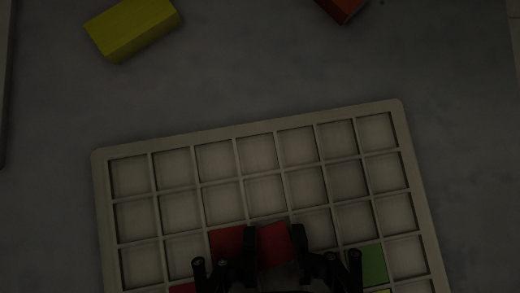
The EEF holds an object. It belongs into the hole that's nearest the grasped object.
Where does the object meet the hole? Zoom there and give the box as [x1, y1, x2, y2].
[210, 193, 310, 293]
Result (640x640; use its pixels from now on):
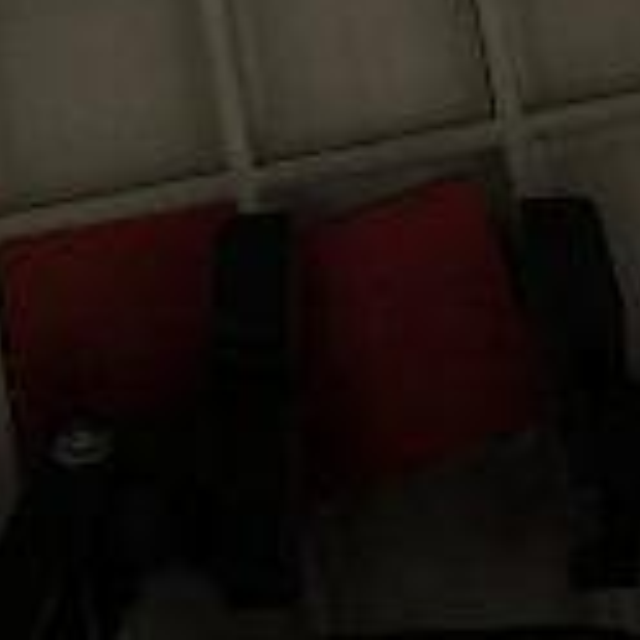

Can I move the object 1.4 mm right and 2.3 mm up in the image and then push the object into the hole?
No. Swing the object's rear end 3° right and 5° up in the image, pivoting on its leading end. Turn it 9° clockwise, as seen from its rear end. Then make that move, and push it straight in.

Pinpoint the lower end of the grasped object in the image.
[395, 328]

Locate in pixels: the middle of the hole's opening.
[405, 297]

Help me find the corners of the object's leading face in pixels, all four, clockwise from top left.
[236, 250], [470, 166], [554, 405], [319, 491]

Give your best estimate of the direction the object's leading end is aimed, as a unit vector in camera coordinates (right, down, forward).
[0.00, 0.04, 1.00]

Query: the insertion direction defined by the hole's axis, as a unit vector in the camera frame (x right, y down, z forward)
[-0.05, 0.12, 0.99]

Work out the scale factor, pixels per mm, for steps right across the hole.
9.4

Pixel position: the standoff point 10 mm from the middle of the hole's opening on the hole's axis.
[415, 320]

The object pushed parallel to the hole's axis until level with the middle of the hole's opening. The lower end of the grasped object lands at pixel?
[392, 320]

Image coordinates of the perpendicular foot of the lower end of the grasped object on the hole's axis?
[408, 304]
